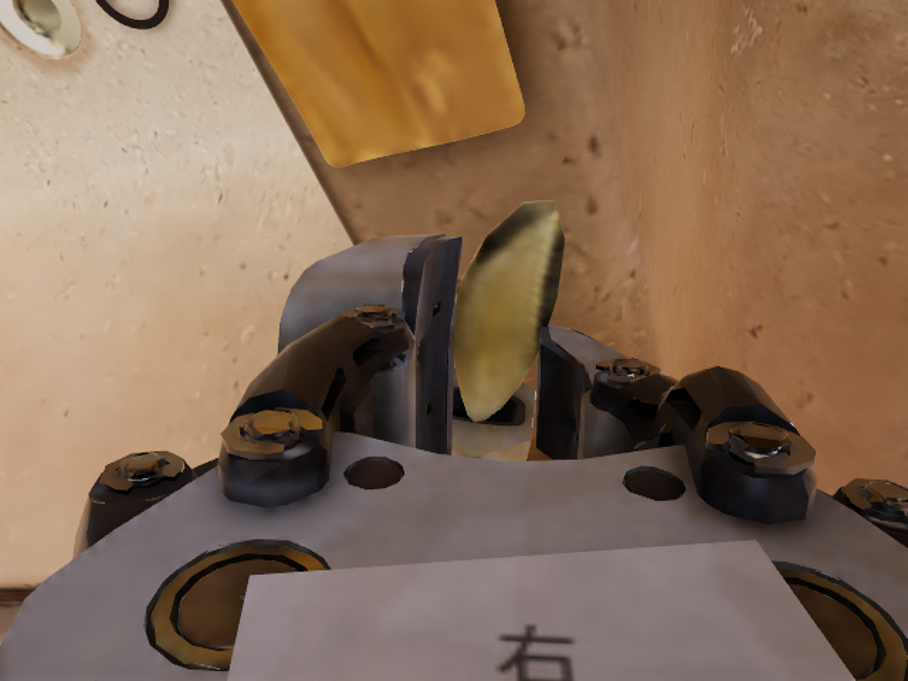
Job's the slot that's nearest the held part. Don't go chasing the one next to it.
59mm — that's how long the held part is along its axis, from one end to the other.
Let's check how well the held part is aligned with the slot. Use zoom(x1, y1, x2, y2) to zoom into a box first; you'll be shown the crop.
zoom(390, 210, 650, 470)
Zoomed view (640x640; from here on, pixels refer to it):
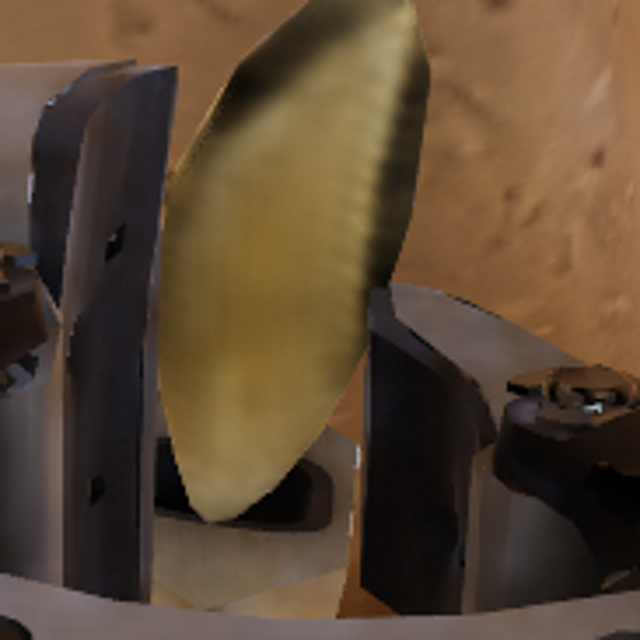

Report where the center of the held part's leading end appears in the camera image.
[212, 517]

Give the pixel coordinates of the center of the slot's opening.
[221, 482]

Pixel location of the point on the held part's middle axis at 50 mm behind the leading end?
[337, 80]

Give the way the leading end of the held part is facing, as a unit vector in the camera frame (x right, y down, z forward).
[-0.16, 0.71, 0.69]

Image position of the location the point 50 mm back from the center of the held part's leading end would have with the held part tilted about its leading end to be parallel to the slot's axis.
[273, 109]

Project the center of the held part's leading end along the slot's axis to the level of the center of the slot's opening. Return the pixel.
[210, 527]

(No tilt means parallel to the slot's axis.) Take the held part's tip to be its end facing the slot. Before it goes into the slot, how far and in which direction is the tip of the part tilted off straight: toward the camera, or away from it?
5.2° toward the camera

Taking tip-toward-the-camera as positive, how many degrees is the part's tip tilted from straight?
5.2 degrees

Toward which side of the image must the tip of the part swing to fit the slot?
Right

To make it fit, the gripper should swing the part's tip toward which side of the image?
Right

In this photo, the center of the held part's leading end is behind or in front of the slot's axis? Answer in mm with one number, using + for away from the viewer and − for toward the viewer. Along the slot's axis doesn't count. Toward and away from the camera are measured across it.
-5

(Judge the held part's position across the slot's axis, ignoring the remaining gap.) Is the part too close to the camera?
Yes.
